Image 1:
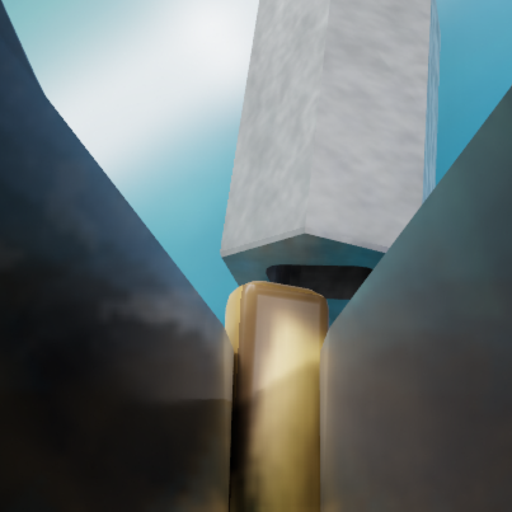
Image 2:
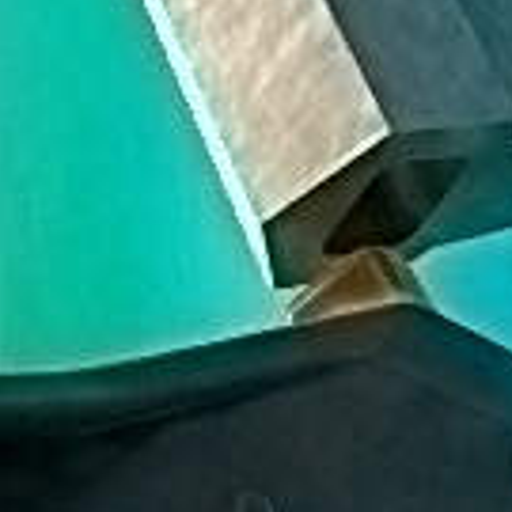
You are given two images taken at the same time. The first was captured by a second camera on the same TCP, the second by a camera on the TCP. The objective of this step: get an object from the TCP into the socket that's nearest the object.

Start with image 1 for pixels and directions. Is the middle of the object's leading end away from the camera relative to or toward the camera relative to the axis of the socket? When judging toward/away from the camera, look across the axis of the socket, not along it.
toward
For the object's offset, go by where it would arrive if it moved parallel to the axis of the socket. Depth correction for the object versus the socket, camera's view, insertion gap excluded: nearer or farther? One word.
farther
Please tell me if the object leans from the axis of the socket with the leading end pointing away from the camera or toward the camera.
toward
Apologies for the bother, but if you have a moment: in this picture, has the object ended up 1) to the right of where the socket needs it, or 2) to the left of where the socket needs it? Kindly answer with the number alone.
2
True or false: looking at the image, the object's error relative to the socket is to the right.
False
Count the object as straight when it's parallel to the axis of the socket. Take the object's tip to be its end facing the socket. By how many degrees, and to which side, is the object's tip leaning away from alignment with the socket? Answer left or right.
4.7 degrees, left
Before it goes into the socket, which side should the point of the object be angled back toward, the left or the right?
It should be angled back toward the right.
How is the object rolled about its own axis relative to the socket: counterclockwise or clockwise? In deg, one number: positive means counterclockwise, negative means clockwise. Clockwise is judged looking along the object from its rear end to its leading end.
-34.5
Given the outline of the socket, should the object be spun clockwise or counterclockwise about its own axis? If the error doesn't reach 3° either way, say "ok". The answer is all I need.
counterclockwise
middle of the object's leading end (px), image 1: [277, 291]
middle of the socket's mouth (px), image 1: [326, 282]
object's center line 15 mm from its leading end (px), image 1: [273, 436]
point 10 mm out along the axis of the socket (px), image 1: [318, 370]
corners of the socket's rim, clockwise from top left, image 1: [260, 264], [379, 266], [390, 300], [278, 297]
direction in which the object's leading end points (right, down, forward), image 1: [0.07, -0.88, 0.46]
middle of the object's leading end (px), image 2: [335, 279]
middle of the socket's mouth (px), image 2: [394, 207]
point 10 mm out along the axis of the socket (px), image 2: [448, 317]
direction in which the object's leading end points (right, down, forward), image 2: [-0.47, -0.71, 0.53]
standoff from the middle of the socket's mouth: 3 mm
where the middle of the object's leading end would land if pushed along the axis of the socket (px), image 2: [319, 243]
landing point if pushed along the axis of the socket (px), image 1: [281, 262]
